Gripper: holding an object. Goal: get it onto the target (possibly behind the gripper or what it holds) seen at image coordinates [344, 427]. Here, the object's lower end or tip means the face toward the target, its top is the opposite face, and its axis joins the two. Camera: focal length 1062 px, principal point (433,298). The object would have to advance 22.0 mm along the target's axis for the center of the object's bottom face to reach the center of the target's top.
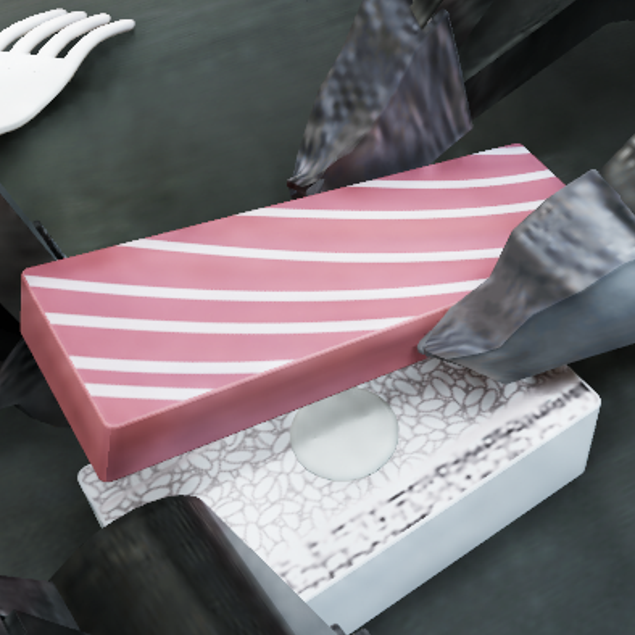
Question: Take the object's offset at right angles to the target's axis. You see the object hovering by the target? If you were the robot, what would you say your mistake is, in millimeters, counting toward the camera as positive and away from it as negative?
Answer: -4 mm
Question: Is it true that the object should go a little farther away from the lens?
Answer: No
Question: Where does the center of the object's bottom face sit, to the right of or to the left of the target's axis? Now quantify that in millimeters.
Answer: 1 mm right
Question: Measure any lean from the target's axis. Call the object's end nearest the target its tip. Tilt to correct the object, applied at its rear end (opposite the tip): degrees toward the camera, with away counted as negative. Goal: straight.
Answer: 5°
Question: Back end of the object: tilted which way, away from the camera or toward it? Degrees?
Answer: Away from the camera, 5°
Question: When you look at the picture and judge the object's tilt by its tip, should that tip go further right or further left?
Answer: The tip should go further right.
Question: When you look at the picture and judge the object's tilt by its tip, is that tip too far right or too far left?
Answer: The tip is too far left.
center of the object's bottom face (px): (338,308)
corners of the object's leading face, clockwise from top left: (14,330), (498,188), (602,291), (103,487)
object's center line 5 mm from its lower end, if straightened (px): (336,284)
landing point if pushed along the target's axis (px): (347,401)
